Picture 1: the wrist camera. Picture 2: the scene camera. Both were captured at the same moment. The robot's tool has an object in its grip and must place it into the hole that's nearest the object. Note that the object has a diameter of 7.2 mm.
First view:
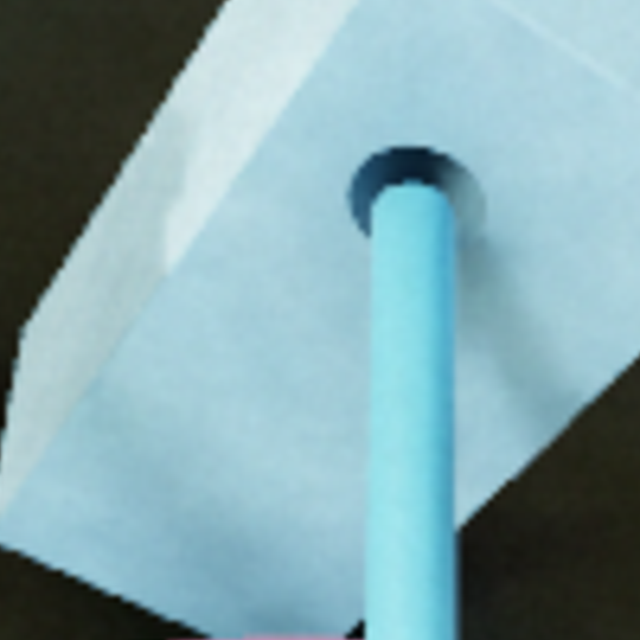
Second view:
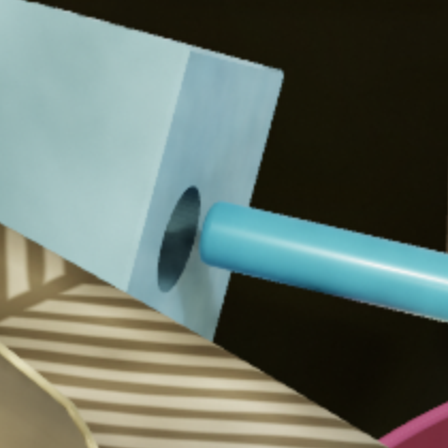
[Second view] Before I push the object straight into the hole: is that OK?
Not yet. Swing the object's back end 3° down in the image and 4° toward the camera, pivoting on its leading end. Then push it straight in.
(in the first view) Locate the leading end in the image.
(413, 211)
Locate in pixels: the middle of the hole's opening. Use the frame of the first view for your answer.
(417, 204)
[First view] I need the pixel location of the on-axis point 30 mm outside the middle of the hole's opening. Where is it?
(383, 488)
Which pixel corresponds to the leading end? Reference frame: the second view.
(205, 231)
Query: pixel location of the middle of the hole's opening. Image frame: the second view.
(179, 239)
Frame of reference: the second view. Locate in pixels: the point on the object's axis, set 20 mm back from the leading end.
(383, 272)
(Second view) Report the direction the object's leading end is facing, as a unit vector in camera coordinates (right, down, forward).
[-0.97, -0.23, 0.08]
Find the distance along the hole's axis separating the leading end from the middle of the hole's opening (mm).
2.9 mm
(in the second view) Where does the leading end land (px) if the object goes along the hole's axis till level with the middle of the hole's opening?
(180, 223)
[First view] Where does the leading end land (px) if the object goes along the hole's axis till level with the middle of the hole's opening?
(416, 184)
